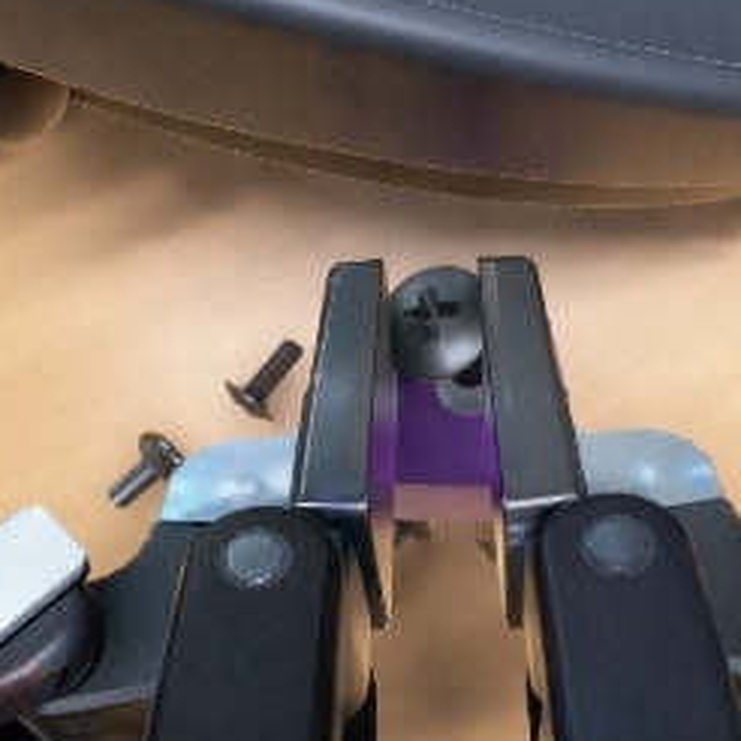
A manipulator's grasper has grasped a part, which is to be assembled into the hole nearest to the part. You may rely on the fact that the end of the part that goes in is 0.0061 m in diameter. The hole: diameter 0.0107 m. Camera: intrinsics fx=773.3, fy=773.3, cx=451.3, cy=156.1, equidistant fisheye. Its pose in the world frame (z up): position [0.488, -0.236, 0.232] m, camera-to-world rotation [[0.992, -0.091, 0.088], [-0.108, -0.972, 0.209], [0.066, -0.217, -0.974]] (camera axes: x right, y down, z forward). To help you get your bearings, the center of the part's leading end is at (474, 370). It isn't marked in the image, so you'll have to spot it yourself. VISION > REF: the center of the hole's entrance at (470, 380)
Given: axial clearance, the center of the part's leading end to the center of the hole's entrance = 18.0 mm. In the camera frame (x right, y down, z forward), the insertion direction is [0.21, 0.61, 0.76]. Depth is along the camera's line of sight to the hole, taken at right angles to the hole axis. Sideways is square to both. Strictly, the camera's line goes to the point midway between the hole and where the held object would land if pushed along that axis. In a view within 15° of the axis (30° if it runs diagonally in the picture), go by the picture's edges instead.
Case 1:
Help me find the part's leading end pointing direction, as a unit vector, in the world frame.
[0.32, -0.45, -0.83]
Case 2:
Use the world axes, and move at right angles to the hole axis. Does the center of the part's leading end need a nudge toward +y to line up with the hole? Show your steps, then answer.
Move to the right ≈ -1.2 mm, along [0.94, 0.35, 0.05]
Move further from the camera ≈ 7.1 mm, along [-0.27, 0.82, -0.51]
y: -1.2 × 0.35 + 7.1 × 0.82 = 5.4 mm
Answer: Yes
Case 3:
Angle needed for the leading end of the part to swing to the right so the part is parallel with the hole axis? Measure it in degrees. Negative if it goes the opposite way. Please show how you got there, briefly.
Leading end at (474, 370)
10 mm back along its center line: (451, 341)
If it were straight, that would be at (459, 339)
The difference has a component of 8.3 px to the left
At about 8.03 px/mm, that's 8.3 / 8.03 = 1.0 mm
Its back end leans asin(1.0 / 10) = 6° that way, so its leading end points to the right
Answer: -6
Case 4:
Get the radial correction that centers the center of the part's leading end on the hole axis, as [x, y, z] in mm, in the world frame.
[-3.1, 5.4, -3.6]
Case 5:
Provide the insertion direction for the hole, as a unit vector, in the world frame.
[0.22, -0.46, -0.86]
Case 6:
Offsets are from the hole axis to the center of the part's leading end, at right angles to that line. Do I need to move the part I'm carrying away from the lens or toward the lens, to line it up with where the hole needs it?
I need to move it away from the lens.
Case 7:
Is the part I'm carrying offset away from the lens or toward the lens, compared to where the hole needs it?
It's offset toward the lens.
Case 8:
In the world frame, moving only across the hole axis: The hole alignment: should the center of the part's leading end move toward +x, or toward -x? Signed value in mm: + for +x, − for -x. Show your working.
Move to the right ≈ -1.2 mm, along [0.94, 0.35, 0.05]
Move further from the camera ≈ 7.1 mm, along [-0.27, 0.82, -0.51]
x: -1.2 × 0.94 + 7.1 × -0.27 = -3.0 mm
Answer: -3.0
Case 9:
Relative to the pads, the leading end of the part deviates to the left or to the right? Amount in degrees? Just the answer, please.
17° right
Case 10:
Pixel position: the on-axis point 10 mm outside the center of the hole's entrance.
(458, 356)
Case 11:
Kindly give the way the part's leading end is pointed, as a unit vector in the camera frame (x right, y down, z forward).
[0.31, 0.58, 0.75]
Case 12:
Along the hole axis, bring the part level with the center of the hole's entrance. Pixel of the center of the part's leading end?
(496, 413)
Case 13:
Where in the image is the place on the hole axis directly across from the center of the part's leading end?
(446, 333)
